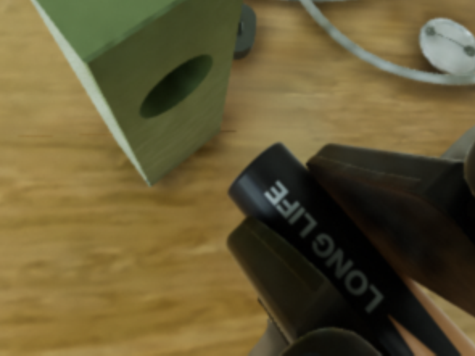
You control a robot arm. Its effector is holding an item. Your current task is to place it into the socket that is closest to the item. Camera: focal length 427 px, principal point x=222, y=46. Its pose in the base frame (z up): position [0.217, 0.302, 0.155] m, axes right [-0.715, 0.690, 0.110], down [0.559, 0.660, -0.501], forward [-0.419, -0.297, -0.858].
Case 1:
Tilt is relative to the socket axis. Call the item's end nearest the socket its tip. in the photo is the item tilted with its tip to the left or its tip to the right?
left
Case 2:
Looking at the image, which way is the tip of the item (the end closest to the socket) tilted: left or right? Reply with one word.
left
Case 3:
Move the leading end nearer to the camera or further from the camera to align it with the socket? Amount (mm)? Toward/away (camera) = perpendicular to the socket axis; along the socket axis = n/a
further, 5 mm
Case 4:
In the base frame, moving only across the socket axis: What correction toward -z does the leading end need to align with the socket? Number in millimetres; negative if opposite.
5
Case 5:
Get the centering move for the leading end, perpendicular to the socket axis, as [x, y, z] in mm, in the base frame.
[-0.3, 0.0, -5.3]
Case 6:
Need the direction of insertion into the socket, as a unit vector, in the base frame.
[-0.07, -1.00, 0.00]
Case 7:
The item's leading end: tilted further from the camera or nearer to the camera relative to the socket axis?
further
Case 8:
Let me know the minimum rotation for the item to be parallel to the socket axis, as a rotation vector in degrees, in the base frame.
[-4, 0, -1]
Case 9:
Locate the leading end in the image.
x=253, y=167
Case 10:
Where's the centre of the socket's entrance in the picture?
x=177, y=87
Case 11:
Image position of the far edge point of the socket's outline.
x=186, y=97
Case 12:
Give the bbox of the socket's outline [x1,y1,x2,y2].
[139, 54, 213, 118]
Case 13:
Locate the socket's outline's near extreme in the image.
x=166, y=74
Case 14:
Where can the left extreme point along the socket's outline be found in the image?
x=141, y=117
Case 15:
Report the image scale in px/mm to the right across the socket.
4.7
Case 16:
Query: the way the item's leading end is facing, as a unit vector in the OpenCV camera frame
[-0.66, -0.65, 0.37]
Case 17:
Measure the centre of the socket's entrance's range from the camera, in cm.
9.3 cm
